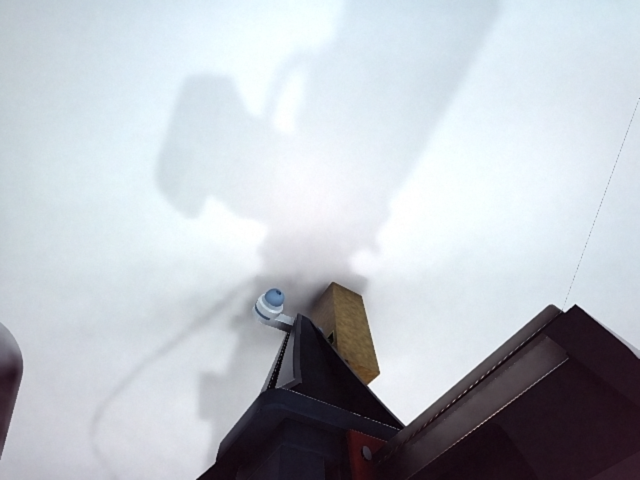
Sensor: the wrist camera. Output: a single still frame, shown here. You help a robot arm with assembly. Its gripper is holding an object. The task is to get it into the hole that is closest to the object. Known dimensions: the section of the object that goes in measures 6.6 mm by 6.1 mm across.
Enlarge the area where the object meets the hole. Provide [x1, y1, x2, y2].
[260, 280, 360, 380]
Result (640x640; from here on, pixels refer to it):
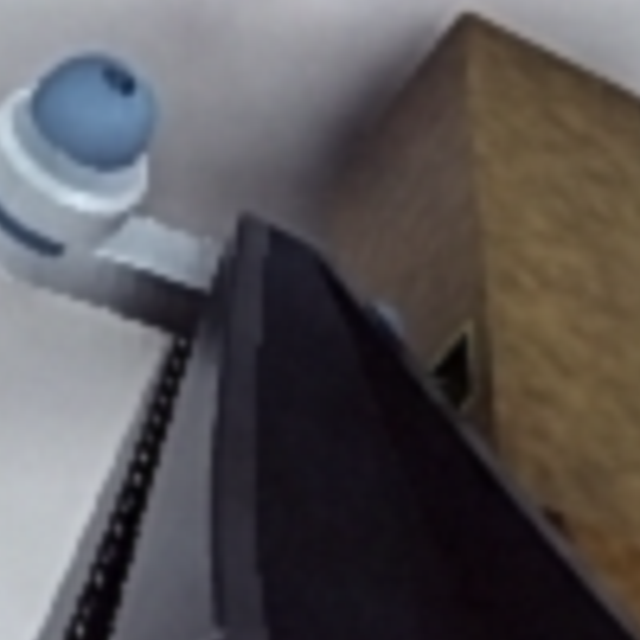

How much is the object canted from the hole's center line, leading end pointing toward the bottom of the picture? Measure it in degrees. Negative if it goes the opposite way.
-1

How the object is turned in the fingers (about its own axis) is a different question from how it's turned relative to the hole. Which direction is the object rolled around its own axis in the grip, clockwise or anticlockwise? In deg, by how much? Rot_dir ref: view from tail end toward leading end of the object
Unclear from this view: somewhere between 25° clockwise and 13° anticlockwise. A closer look or another angle would help.

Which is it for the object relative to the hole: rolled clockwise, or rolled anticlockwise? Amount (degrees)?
Can't tell exactly from this view: somewhere between 29° clockwise and 10° anticlockwise. A closer look or another angle would help.

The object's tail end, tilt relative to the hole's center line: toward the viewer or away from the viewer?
toward

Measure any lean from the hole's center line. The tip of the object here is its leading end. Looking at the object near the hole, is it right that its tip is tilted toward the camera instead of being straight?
No
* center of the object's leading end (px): [385, 360]
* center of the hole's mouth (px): [449, 384]
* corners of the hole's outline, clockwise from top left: [467, 329], [471, 395], [430, 440], [428, 373]
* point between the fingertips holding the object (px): [278, 284]
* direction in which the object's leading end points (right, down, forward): [0.84, 0.46, 0.30]
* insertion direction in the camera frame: [0.85, 0.46, 0.24]
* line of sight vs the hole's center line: 64°
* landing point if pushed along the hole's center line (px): [457, 390]
